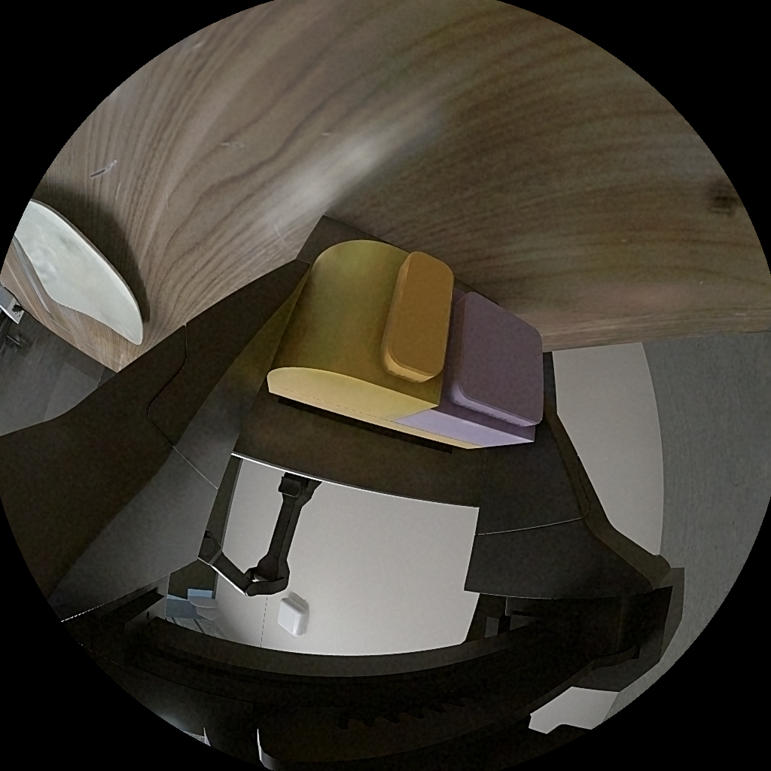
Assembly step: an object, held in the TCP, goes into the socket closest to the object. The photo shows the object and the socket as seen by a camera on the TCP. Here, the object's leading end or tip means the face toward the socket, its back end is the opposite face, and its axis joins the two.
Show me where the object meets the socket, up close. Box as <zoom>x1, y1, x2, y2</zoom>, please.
<zoom>120, 120, 540, 540</zoom>
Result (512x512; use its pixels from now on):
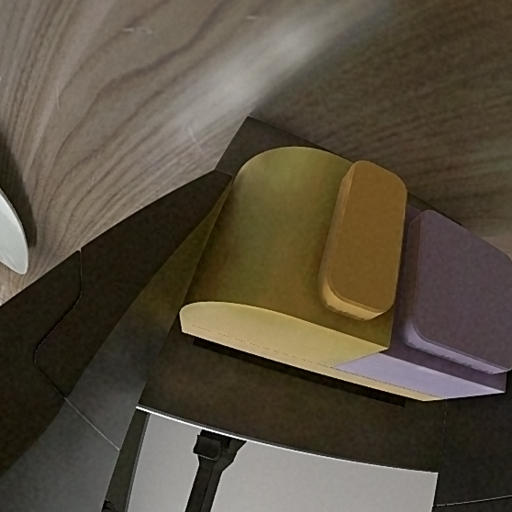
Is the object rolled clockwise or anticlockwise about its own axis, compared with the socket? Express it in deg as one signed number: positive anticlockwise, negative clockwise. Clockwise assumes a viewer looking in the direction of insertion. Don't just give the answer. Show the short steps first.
Across its leading end, its midline runs from (204, 268) to (430, 346)
Matched to the socket, that would run from (205, 267) to (430, 347)
So it's rolled about 0°
Final answer: 0
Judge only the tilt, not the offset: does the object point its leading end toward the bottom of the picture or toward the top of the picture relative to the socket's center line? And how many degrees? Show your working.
Leading end at (329, 310)
30 mm back along its center line: (394, 263)
If it were straight, that would be at (401, 256)
The difference has a component of 9.0 px toward the bottom of the picture
At about 4.99 px/mm, that's 9.0 / 4.99 = 1.8 mm
Its back end leans asin(1.8 / 30) = 3° that way, so its leading end points toward the top of the picture
Final answer: up, 3°
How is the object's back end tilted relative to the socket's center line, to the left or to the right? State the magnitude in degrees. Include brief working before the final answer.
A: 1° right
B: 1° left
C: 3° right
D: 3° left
Leading end at (329, 310)
30 mm back along its center line: (394, 263)
If it were straight, that would be at (401, 256)
The difference has a component of 7.6 px to the left
At about 4.78 px/mm, that's 7.6 / 4.78 = 1.6 mm
Its back end leans asin(1.6 / 30) = 3° that way, so its leading end points to the right
Final answer: D
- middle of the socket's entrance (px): (320, 325)
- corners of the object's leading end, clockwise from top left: (226, 214), (434, 296), (423, 401), (182, 332)
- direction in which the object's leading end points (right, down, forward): [-0.36, 0.24, 0.90]
